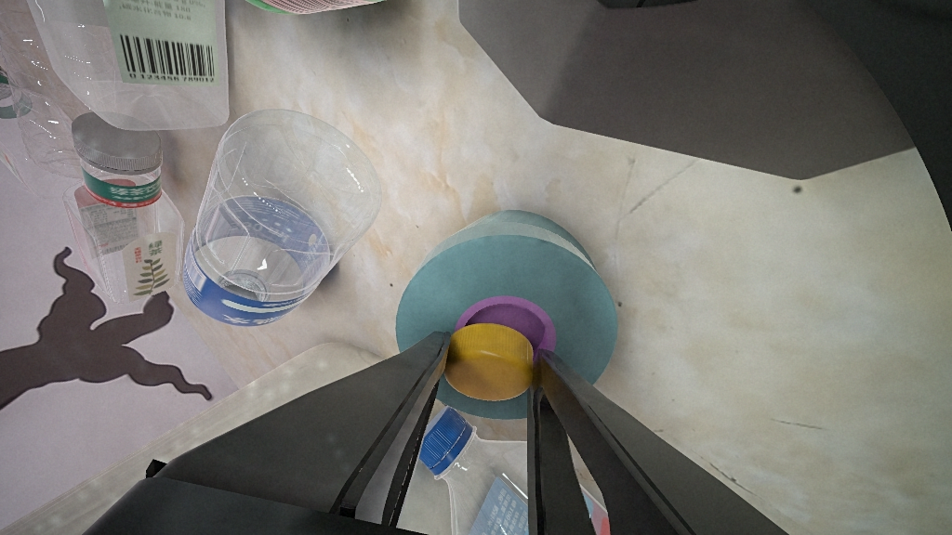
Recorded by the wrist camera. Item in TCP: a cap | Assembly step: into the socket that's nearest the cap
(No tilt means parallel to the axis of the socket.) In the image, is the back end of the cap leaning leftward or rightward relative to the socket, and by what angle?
Leftward, 4°
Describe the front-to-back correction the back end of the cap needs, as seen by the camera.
Leaning toward the camera
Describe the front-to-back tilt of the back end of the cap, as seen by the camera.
Leaning away from the camera
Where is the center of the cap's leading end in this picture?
(489, 351)
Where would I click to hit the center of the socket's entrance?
(504, 340)
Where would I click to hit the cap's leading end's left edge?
(447, 348)
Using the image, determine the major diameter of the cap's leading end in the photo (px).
86 px
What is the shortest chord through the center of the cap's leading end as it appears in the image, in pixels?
51 px
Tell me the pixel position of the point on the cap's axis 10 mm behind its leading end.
(487, 376)
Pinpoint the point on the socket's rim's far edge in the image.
(504, 374)
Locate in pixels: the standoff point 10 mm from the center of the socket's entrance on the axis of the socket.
(505, 358)
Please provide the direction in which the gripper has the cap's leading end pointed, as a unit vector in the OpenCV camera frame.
[0.10, -0.64, 0.76]
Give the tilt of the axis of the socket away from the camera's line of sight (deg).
36°
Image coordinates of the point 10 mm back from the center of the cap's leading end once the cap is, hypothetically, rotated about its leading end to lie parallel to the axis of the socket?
(489, 370)
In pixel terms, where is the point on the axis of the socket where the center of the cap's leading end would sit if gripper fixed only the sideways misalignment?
(504, 349)
